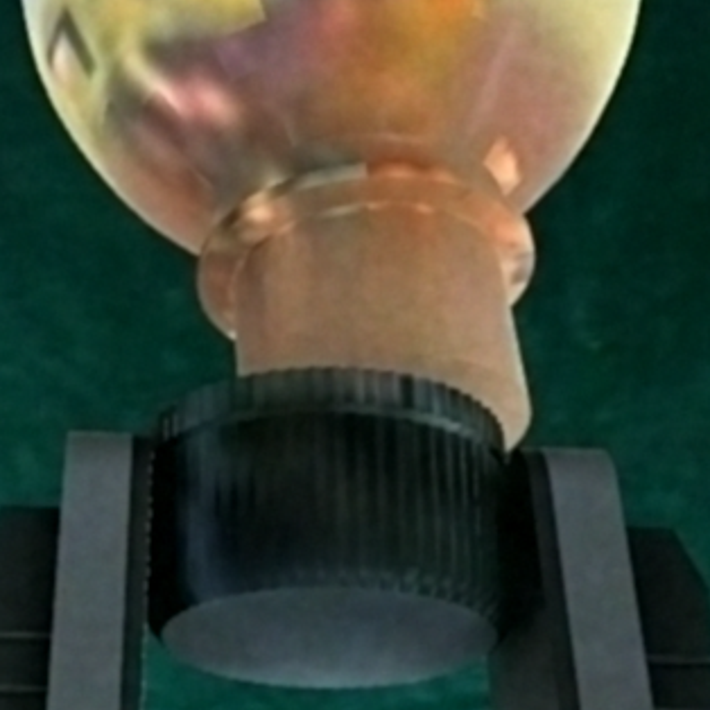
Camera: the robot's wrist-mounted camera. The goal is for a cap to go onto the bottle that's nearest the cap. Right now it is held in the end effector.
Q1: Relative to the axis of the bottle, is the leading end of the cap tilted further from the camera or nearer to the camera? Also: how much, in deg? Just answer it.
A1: 4 degrees nearer
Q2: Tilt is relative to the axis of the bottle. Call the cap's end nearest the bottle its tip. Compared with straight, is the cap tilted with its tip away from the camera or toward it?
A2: It's tilted with its tip toward the camera.
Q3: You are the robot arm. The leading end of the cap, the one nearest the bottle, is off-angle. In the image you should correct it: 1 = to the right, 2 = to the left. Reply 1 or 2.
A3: 2
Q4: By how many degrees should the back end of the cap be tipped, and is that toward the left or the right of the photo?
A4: 4°, toward the right.
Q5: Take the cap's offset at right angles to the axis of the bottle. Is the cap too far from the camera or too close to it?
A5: Too close to the camera, by 3.6 mm.
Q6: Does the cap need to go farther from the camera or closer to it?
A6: Farther from the camera, by 3.6 mm.
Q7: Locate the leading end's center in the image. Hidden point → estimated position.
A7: (323, 443)
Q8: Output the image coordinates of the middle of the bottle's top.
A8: (386, 430)
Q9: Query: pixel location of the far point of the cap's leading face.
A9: (334, 508)
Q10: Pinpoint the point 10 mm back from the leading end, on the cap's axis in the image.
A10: (325, 557)
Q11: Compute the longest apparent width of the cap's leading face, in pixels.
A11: 358
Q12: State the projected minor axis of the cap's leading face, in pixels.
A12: 143
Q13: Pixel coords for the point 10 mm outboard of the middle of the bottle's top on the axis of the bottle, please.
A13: (400, 535)
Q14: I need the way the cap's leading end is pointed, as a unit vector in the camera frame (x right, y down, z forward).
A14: [0.04, -0.87, 0.50]
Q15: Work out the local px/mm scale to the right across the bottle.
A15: 11.7
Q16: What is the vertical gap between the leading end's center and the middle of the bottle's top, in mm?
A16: 2.6
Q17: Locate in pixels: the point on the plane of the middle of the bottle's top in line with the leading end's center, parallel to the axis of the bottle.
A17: (320, 416)
